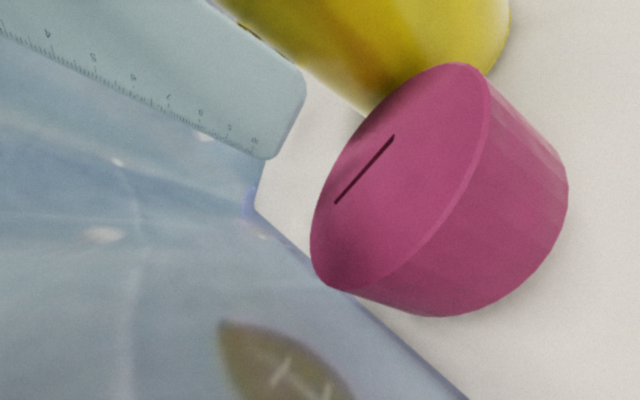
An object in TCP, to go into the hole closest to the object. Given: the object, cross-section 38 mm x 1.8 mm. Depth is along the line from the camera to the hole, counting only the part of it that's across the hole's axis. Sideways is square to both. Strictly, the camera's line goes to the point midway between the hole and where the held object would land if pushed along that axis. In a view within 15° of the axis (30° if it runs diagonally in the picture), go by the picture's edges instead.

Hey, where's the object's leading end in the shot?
(290, 130)

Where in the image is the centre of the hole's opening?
(359, 175)

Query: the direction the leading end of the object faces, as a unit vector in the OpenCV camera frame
[0.85, 0.39, 0.34]

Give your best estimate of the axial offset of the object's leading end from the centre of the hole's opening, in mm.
33 mm

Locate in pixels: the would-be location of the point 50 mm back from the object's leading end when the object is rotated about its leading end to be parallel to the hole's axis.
(140, 43)

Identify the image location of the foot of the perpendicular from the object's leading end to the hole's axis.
(288, 134)

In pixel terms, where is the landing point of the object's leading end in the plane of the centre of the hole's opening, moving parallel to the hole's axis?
(359, 170)

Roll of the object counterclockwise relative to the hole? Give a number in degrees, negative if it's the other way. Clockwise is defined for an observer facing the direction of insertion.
0.6

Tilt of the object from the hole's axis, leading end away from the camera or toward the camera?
Away

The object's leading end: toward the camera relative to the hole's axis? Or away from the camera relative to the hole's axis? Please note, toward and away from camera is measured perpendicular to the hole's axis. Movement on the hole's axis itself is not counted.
Away

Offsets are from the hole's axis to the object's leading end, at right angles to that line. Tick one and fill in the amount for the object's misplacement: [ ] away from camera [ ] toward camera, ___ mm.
Away from camera, 3 mm

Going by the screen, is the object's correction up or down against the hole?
The correction is down on the screen.
